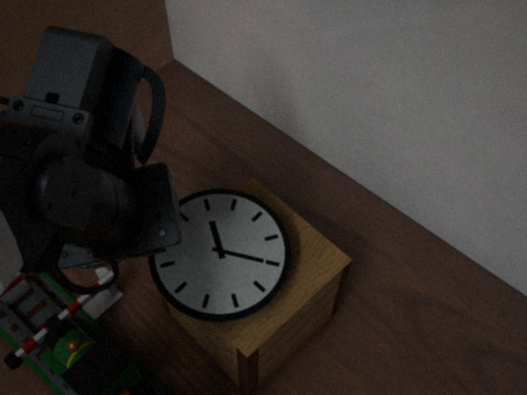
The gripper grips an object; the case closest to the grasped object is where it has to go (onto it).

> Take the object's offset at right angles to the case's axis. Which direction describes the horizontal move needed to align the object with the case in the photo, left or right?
Right

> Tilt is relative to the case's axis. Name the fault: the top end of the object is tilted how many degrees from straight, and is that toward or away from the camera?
7 degrees toward the camera

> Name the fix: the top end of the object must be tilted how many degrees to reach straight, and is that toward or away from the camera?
7 degrees away from the camera

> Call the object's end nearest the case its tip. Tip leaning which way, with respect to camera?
Away from the camera.

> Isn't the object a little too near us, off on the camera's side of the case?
Yes

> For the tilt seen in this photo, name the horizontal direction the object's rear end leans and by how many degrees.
Right, 3°
